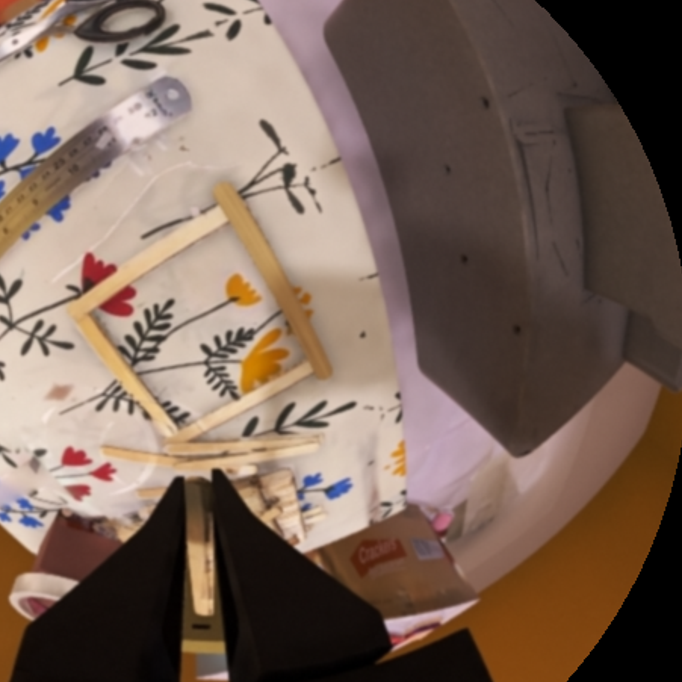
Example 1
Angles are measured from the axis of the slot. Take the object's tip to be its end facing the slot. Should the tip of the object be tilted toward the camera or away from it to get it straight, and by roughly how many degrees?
Toward the camera, 5°

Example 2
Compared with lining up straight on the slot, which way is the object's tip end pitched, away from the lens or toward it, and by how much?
Away from the lens, 5°

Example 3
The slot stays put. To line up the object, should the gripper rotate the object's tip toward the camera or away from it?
Rotate the tip 5° toward the camera.

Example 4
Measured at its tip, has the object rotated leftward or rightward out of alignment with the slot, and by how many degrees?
Rightward, 7°

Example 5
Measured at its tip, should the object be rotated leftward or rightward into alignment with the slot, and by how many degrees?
Leftward, 7°

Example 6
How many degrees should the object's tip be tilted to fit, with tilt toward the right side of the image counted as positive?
-7°

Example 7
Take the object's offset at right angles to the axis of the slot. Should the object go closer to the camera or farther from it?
Farther

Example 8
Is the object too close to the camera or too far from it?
Too close

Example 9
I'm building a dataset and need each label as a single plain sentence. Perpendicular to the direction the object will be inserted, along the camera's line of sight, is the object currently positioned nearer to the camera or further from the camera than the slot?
It is positioned nearer to the camera.

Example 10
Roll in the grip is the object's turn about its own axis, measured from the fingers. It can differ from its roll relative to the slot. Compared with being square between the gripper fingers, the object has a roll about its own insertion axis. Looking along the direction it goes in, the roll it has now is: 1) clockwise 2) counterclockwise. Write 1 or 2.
1

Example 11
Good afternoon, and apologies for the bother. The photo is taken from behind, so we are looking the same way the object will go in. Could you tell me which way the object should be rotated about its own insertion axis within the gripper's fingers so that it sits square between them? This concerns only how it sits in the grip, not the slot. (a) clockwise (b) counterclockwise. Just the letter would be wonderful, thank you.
b
